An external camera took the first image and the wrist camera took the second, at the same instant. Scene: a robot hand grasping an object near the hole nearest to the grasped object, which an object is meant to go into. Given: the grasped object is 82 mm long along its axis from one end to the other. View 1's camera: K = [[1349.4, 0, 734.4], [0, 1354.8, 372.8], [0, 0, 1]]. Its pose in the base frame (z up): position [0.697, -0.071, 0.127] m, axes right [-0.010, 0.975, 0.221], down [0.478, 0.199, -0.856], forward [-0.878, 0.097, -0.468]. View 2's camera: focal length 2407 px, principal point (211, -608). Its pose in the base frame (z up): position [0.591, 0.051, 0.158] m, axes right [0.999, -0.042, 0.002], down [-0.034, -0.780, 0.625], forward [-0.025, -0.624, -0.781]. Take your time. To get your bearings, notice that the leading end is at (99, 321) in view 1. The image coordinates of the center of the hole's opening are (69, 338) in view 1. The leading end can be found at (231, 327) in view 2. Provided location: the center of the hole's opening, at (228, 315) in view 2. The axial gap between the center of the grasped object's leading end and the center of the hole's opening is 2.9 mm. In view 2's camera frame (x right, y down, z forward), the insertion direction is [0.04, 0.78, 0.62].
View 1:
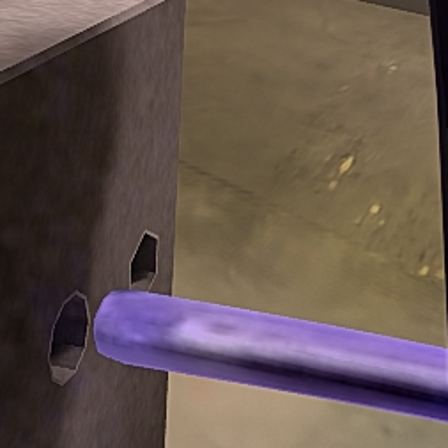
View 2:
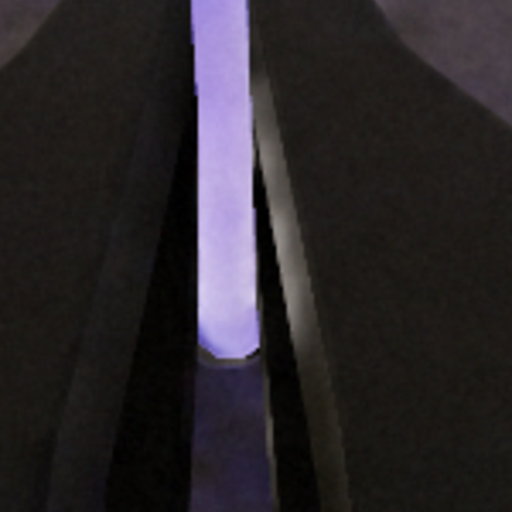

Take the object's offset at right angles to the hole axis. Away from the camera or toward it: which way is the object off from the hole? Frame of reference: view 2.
toward
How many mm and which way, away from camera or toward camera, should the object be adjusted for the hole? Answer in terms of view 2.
2.7 mm away from the camera.
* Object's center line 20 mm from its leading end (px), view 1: (317, 365)
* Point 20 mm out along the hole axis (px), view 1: (285, 380)
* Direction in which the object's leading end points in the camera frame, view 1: [-0.97, -0.21, -0.09]
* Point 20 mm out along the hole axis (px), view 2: (217, 165)
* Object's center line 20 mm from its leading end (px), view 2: (223, 173)
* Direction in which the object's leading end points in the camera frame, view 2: [0.03, 0.78, 0.62]
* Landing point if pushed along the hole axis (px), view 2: (233, 347)
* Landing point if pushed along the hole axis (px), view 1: (67, 314)
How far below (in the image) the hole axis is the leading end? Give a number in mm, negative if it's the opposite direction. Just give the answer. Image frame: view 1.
-2.1
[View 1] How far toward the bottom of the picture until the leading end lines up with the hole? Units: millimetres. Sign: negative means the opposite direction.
+2.1
